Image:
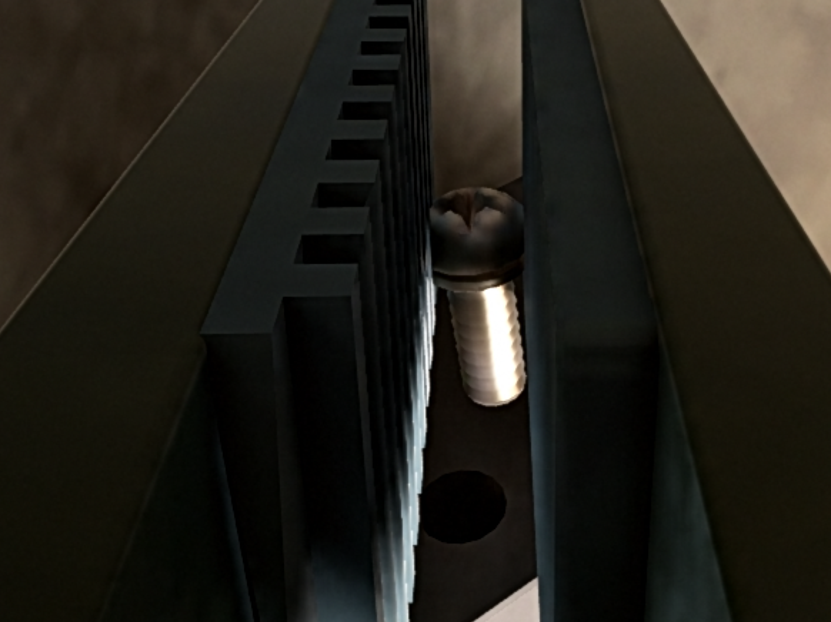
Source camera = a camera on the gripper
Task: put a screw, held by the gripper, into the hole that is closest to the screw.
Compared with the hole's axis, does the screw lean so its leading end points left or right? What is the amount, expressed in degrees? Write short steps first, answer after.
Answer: Leading end at (495, 385)
10 mm back along its center line: (479, 279)
If it were straight, that would be at (481, 284)
The difference has a component of 1.4 px left
At about 14.69 px/mm, that's 1.4 / 14.69 = 0.1 mm
Its tail end leans asin(0.1 / 10) = 1° that way, so its leading end points right
So: 1° right

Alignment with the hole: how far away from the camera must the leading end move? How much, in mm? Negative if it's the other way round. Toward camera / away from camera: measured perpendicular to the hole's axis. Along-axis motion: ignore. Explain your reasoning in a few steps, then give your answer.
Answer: Leading end at (495, 385), hole at (461, 505)
Gap along the axis ≈ 12.8 mm
Pushed straight in, it lands at (510, 494)
Its miss has a component of 2.4 px farther from the camera
Scale that way ≈ 9.99 px/mm
Offset = 2.4 / 9.99 = 0.2 mm
So: -0.2

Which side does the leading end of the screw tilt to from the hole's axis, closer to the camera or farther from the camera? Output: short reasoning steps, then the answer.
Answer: If it were straight, the screw would be seen about 44° from end-on
It's seen about 47° from end-on
Its tail end leans 47 - 44 = 3° farther from the camera, so its leading end points closer to the camera
So: closer

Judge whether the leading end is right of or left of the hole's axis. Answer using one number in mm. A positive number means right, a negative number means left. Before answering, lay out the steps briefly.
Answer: Leading end at (495, 385), hole at (461, 505)
Gap along the axis ≈ 12.8 mm
Pushed straight in, it lands at (510, 494)
Its miss has a component of 49.6 px right
Scale that way ≈ 12.55 px/mm
Offset = 49.6 / 12.55 = 4.0 mm
So: +4.0

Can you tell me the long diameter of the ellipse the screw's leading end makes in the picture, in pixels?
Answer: 64

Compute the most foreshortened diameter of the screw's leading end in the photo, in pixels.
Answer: 44

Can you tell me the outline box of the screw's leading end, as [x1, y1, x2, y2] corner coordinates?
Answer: [463, 363, 527, 408]

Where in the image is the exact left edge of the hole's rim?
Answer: (416, 513)

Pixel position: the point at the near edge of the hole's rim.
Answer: (466, 543)

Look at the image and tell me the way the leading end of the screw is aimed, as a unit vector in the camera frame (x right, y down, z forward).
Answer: [0.08, 0.80, 0.60]
